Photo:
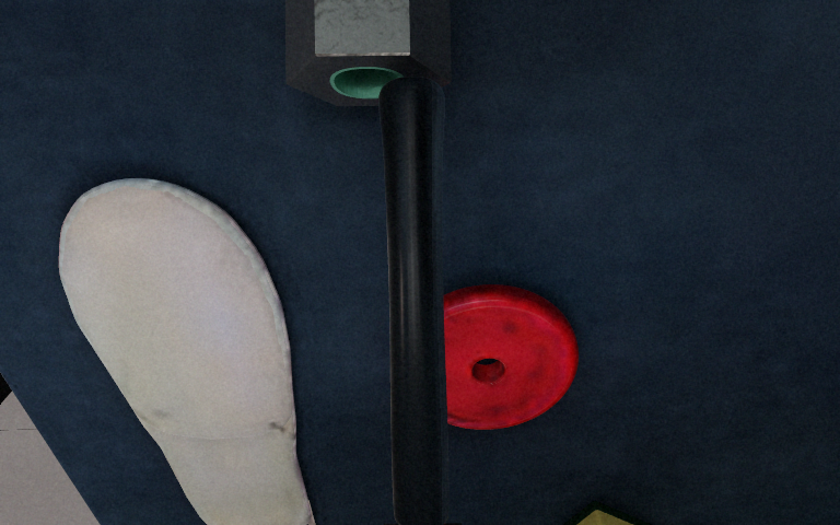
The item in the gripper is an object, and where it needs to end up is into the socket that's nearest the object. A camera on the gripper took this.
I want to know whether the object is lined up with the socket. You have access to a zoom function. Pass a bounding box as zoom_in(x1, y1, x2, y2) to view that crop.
zoom_in(170, 0, 550, 380)
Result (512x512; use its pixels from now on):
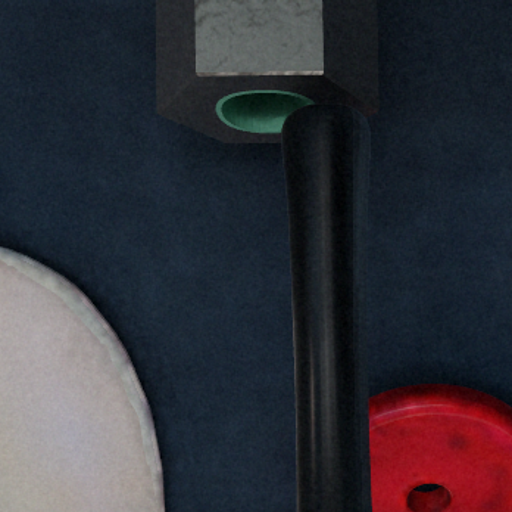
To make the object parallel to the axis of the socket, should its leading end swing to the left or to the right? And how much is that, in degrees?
right, 0.4°
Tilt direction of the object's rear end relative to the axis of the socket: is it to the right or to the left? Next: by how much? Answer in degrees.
right, 0.4°
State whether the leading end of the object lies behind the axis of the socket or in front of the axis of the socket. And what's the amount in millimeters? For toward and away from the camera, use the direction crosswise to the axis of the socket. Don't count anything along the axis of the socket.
in front, 10.0 mm
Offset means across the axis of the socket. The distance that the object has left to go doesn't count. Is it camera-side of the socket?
Yes.
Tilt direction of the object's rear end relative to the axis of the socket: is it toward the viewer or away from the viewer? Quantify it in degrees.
away, 1.6°
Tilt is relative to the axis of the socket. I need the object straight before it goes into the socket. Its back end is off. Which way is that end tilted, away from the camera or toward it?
Away from the camera.
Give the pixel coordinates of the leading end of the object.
[325, 116]
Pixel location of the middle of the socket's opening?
[268, 113]
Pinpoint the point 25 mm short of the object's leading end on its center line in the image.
[328, 227]
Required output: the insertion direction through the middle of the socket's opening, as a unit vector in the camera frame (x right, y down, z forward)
[-0.02, -1.00, 0.03]
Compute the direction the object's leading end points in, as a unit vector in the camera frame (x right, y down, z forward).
[-0.02, -1.00, 0.00]
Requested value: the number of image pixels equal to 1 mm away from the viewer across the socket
1.5
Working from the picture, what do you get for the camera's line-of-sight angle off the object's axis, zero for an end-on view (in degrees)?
72.3°
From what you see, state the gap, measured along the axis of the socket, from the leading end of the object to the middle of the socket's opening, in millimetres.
4.3 mm
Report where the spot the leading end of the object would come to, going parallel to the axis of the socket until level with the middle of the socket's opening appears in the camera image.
[325, 97]
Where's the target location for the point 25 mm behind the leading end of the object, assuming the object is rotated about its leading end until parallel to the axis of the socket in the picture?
[327, 226]
